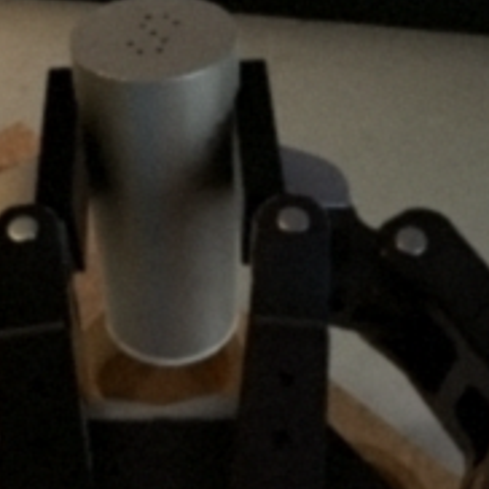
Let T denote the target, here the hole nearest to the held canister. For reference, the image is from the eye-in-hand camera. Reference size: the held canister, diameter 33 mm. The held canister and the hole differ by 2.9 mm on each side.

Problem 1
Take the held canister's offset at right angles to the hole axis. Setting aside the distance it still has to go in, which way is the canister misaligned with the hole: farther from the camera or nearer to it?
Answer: Nearer

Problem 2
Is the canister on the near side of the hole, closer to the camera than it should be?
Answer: Yes

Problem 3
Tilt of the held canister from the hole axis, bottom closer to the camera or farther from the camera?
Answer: closer

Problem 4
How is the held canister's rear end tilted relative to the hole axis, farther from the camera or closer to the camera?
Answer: farther

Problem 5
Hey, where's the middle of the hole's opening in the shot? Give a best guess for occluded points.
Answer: [161, 365]

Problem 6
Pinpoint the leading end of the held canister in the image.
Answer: [171, 313]

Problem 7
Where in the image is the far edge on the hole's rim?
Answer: [172, 309]

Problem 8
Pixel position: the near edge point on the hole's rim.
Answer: [149, 426]

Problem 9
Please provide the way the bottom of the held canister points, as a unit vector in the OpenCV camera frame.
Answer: [0.05, 0.85, 0.52]

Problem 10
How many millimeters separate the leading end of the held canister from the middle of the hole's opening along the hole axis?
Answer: 32.2 mm

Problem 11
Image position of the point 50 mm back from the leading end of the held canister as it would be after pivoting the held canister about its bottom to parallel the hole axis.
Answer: [196, 181]

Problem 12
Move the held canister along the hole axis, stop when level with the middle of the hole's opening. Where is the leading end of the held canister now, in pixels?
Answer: [160, 372]

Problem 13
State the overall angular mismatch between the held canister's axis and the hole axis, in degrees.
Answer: 11°
